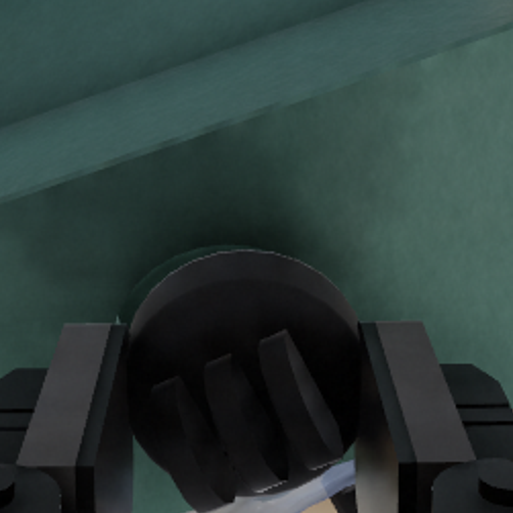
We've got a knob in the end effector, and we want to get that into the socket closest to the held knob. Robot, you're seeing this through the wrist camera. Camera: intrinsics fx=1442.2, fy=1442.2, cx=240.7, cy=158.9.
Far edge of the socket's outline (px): [234, 445]
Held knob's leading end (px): [245, 354]
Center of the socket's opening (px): [227, 348]
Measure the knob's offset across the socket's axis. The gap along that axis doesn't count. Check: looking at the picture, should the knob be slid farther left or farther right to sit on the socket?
Farther left
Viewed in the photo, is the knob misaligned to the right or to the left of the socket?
Right
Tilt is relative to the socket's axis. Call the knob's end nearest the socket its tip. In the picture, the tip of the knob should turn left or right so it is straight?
left
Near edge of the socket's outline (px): [219, 244]
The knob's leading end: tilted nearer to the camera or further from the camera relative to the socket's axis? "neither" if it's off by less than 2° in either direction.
neither
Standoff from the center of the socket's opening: 11 mm
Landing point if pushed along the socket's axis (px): [241, 309]
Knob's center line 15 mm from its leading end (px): [247, 428]
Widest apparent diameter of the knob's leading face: 238 px
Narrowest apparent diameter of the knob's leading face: 207 px
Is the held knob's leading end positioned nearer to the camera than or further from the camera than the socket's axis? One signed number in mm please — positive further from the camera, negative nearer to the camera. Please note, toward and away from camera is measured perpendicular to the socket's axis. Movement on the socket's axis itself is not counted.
-5
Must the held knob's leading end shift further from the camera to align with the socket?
Yes
